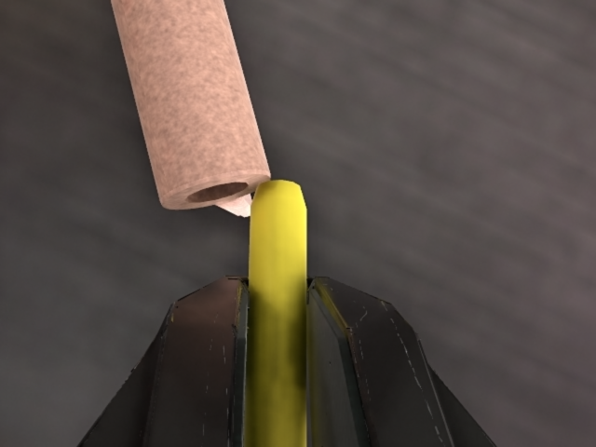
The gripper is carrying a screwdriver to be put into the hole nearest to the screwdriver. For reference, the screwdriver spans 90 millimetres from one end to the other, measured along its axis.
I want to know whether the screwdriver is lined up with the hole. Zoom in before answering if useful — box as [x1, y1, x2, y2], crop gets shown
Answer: [110, 127, 430, 447]
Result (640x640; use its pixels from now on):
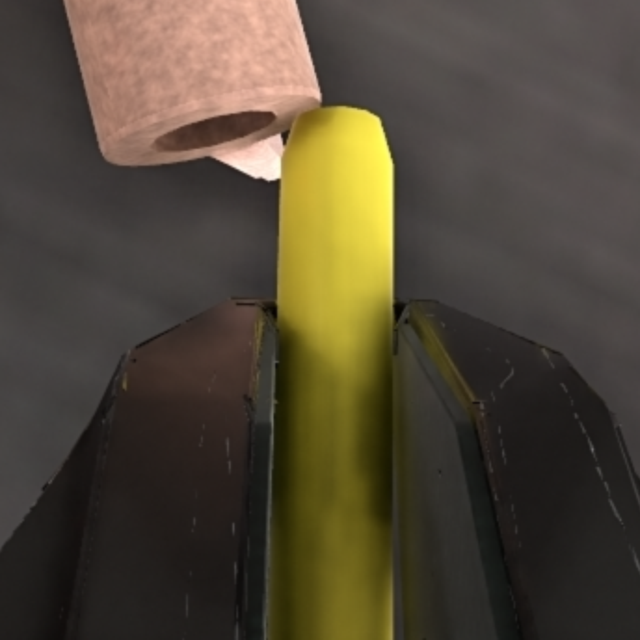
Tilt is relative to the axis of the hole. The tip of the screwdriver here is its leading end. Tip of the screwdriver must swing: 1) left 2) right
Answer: 1
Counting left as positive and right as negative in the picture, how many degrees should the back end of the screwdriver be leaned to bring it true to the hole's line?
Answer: -15°
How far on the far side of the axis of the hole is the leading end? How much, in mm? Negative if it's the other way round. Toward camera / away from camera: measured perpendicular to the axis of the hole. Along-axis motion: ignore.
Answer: 2.2
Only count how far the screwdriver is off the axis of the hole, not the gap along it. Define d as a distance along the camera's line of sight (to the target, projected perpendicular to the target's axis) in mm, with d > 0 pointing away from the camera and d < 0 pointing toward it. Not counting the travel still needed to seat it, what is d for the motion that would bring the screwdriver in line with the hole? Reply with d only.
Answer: -2.2
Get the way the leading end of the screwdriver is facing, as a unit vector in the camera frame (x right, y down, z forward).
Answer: [0.00, -0.94, 0.34]
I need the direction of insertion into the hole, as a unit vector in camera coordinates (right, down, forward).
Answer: [-0.26, -0.95, 0.14]
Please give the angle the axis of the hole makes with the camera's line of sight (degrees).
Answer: 78 deg
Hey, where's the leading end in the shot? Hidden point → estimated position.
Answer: [337, 124]
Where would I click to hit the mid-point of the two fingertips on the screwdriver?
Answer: [332, 325]
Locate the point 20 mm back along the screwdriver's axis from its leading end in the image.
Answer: [334, 385]
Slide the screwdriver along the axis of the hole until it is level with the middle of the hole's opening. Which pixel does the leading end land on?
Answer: [333, 107]
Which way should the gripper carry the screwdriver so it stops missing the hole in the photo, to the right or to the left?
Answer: It should carry it to the left.
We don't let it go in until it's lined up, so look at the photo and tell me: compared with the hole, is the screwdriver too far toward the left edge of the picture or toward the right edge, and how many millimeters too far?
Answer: Toward the right edge, 9.1 mm
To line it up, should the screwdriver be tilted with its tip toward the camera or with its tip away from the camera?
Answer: Tilt it 12° with its tip toward the camera.
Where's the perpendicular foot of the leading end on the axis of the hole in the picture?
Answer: [218, 149]
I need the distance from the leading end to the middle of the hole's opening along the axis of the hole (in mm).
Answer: 1.3 mm
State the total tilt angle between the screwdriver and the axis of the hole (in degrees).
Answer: 19 deg
